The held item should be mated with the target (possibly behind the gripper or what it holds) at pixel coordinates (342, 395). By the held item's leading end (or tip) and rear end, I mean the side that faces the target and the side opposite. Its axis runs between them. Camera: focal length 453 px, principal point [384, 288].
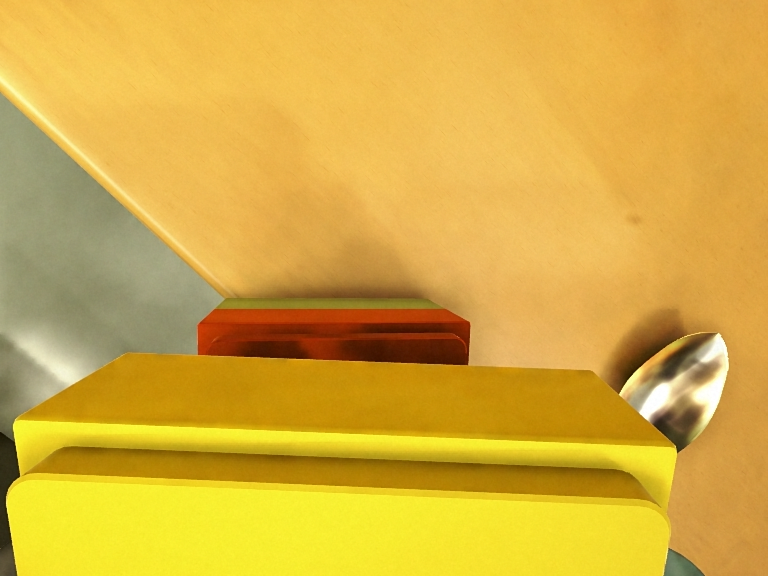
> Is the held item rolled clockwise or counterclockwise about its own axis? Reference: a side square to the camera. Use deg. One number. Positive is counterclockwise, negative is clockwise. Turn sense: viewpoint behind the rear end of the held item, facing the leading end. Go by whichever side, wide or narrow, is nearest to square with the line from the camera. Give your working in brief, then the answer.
Across its leading end, its midline runs from [134, 455] to [579, 474]
Square to the camera, that would run from [134, 432] to [575, 497]
So it's rolled about 7° counterclockwise
=> +7
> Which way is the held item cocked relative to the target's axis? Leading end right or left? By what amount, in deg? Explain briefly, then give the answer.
Leading end at [355, 465]
10 mm back along its center line: [347, 513]
If it were straight, that would be at [364, 506]
The difference has a component of 18.1 px left
At about 8.37 px/mm, that's 18.1 / 8.37 = 2.2 mm
Its rear end leans asin(2.2 / 10) = 13° that way, so its leading end points right
=> right, 13°
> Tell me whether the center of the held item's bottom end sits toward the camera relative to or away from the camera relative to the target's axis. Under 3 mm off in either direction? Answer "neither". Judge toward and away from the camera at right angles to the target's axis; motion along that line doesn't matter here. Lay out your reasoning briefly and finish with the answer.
Leading end at [355, 465], target at [342, 395]
Gap along the axis ≈ 38.0 mm
Pushed straight on, it lands at [335, 379]
Its miss has a component of 17.9 px toward the camera
Scale that way ≈ 4.23 px/mm
Offset = 17.9 / 4.23 = 4.2 mm
=> toward
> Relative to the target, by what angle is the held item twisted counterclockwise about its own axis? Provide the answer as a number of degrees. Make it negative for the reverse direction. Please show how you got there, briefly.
Across its leading end, its midline runs from [134, 455] to [579, 474]
Matched to the target, that would run from [134, 453] to [579, 476]
So it's rolled about 0°
=> 0
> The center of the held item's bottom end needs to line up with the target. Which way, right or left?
right
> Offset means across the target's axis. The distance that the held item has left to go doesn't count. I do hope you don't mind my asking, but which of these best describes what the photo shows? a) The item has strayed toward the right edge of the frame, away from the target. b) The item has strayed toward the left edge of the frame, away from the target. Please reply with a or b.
b
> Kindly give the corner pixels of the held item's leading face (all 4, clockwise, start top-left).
[125, 351], [593, 368], [567, 570], [143, 550]
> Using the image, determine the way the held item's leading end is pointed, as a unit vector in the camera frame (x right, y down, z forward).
[0.03, -0.20, 0.98]
